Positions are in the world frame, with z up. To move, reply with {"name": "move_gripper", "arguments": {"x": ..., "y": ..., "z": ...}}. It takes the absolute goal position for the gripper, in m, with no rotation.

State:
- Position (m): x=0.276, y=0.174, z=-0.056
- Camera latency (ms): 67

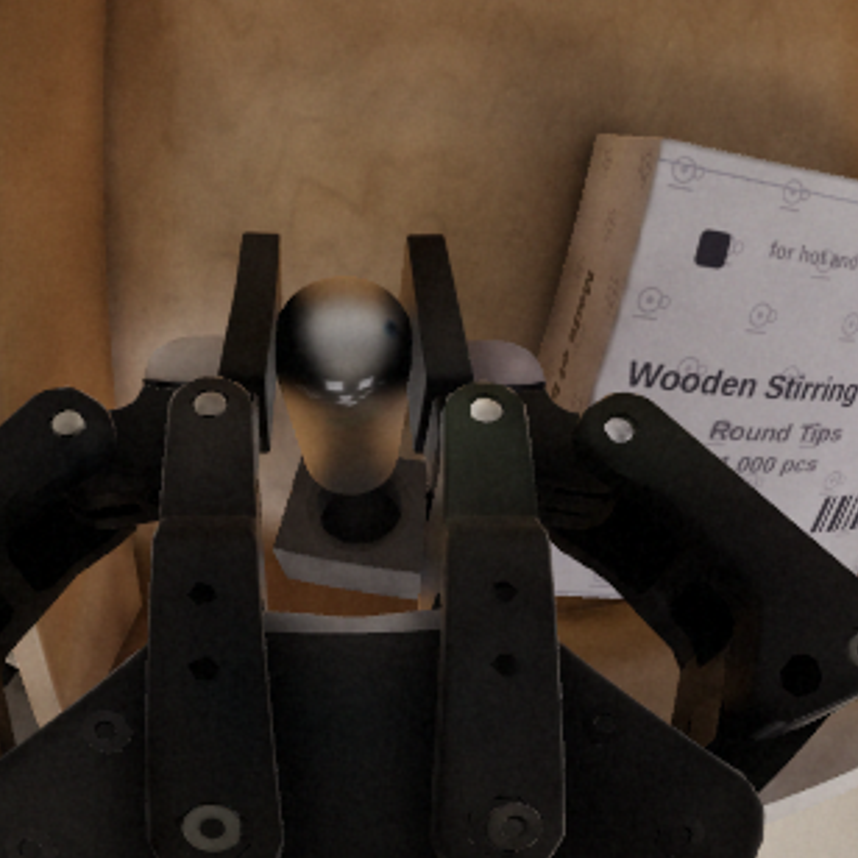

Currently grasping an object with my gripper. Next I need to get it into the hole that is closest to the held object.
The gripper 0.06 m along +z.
{"name": "move_gripper", "arguments": {"x": 0.276, "y": 0.174, "z": 0.004}}
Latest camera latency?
67 ms
